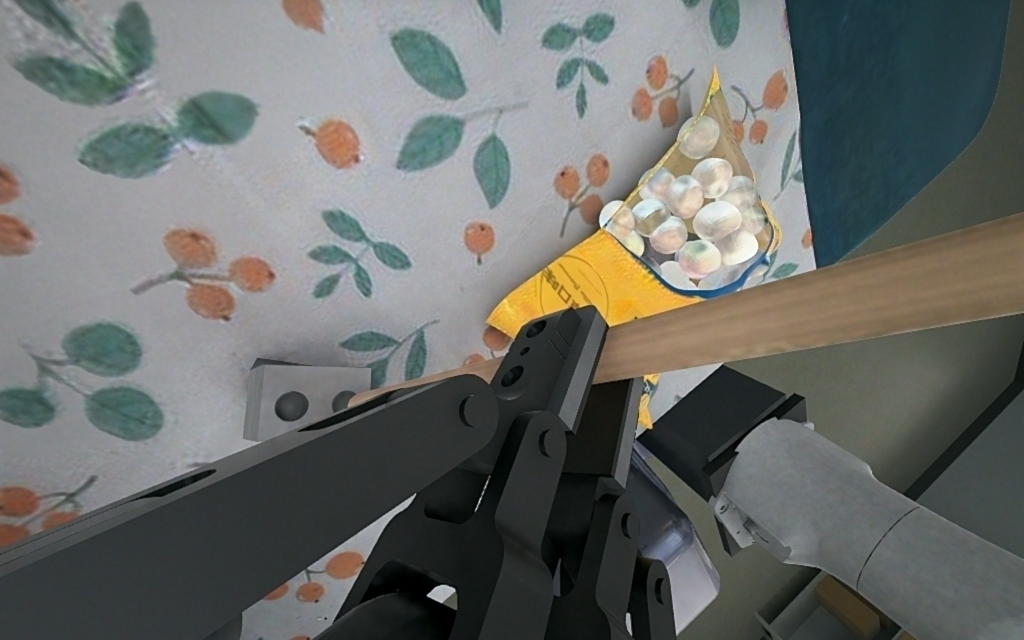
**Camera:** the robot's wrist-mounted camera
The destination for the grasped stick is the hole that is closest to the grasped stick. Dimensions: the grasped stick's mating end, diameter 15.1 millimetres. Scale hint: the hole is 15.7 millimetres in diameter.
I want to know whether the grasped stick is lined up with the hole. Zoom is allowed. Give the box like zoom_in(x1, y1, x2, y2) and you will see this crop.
zoom_in(300, 360, 400, 460)
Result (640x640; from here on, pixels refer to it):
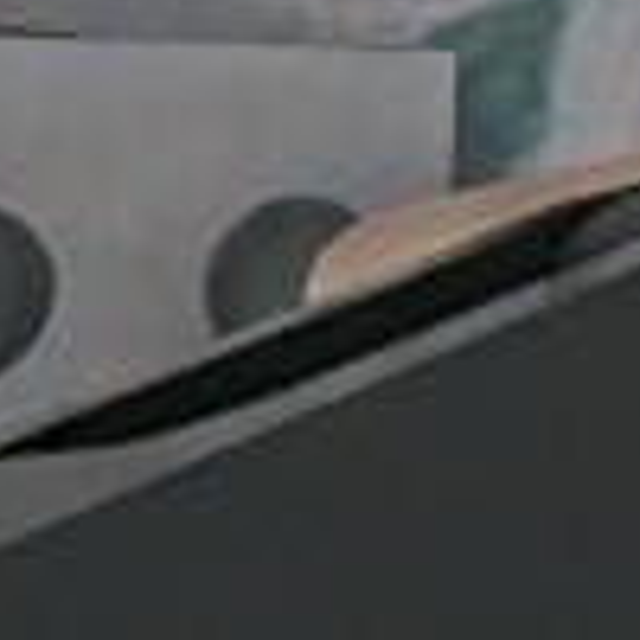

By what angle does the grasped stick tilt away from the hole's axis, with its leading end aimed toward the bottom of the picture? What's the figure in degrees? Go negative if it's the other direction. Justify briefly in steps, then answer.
Leading end at (388, 301)
10 mm back along its center line: (443, 289)
If it were straight, that would be at (439, 299)
The difference has a component of 9.4 px toward the top of the picture
At about 12.37 px/mm, that's 9.4 / 12.37 = 0.8 mm
Its rear end leans asin(0.8 / 10) = 5° that way, so its leading end points toward the bottom of the picture
Answer: 5

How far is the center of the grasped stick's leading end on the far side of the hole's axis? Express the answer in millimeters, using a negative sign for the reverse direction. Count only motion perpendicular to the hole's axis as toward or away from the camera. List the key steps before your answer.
Leading end at (388, 301), hole at (296, 282)
Gap along the axis ≈ 15.3 mm
Pushed straight in, it lands at (318, 304)
Its miss has a component of 22.4 px to the far side
Scale that way ≈ 11.36 px/mm
Offset = 22.4 / 11.36 = 2.0 mm
Answer: 2.0

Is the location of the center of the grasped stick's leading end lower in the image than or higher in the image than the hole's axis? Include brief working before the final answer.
Leading end at (388, 301), hole at (296, 282)
Gap along the axis ≈ 15.3 mm
Pushed straight in, it lands at (318, 304)
Its miss has a component of 23.9 px toward the bottom of the picture
Scale that way ≈ 11.39 px/mm
Offset = 23.9 / 11.39 = 2.1 mm
Answer: lower

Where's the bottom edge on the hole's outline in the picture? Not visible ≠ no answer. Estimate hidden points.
(292, 372)

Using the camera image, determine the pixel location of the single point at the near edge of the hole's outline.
(203, 286)

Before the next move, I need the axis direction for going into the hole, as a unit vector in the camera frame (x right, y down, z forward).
[-0.70, 0.18, 0.69]

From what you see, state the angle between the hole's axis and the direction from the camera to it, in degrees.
21 degrees
